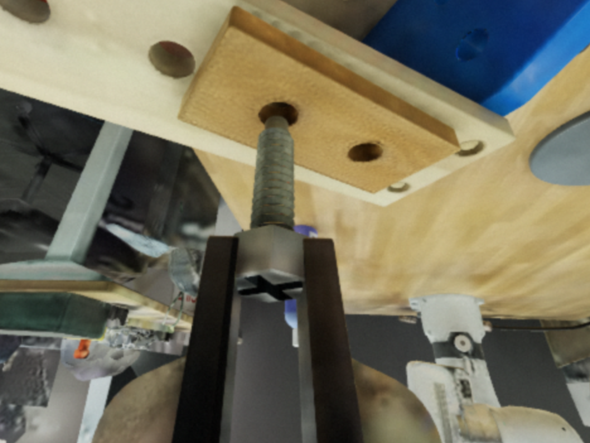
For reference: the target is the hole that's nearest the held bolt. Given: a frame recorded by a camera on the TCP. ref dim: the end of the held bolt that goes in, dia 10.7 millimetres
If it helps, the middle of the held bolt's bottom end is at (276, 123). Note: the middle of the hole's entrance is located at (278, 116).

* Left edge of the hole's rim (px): (259, 115)
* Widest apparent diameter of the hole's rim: 39 px
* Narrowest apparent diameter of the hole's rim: 26 px
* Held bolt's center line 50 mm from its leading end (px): (269, 283)
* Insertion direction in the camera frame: [0.05, -0.83, 0.56]
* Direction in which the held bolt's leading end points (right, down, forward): [0.04, -0.75, 0.66]
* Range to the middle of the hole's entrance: 10.4 cm
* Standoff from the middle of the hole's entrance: 1.5 mm
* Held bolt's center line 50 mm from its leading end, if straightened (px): (267, 290)
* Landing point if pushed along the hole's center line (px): (276, 119)

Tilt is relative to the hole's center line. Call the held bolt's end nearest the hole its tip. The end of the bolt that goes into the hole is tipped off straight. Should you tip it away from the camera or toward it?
toward

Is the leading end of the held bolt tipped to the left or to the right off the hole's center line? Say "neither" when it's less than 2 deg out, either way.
neither

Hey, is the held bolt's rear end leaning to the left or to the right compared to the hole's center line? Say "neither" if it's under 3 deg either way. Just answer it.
neither

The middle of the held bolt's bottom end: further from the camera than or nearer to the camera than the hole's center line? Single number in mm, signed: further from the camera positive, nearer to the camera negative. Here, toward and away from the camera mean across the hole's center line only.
1.8
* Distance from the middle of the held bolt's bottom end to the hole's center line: 1.9 mm
